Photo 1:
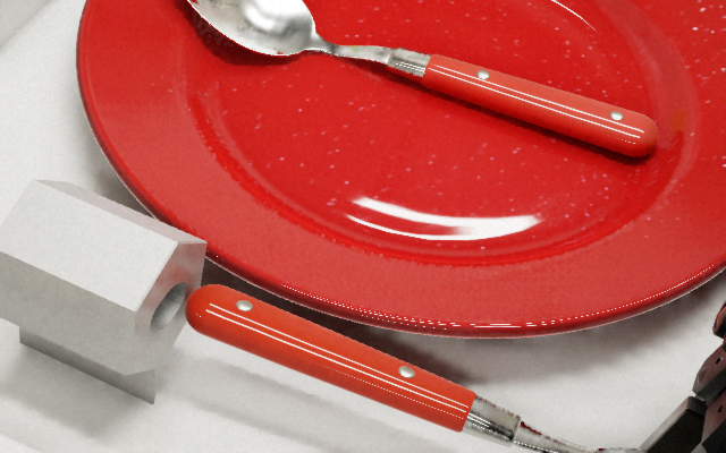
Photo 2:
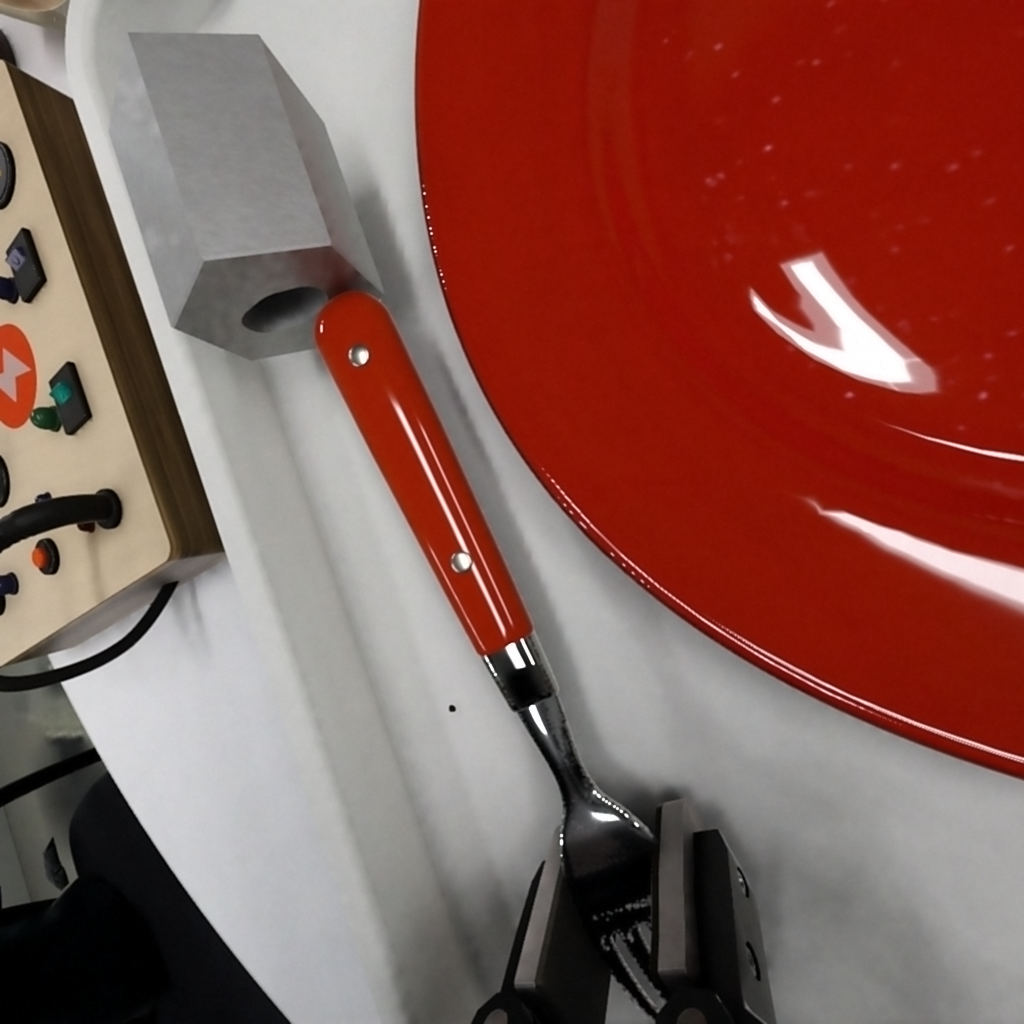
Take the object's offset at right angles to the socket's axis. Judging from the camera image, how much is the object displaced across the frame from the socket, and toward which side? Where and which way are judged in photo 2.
11.9 mm toward the right
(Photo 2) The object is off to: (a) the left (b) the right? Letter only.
b
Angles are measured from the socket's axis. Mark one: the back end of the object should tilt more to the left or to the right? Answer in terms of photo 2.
left
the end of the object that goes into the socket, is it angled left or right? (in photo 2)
left
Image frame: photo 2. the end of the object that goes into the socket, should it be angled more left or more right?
right
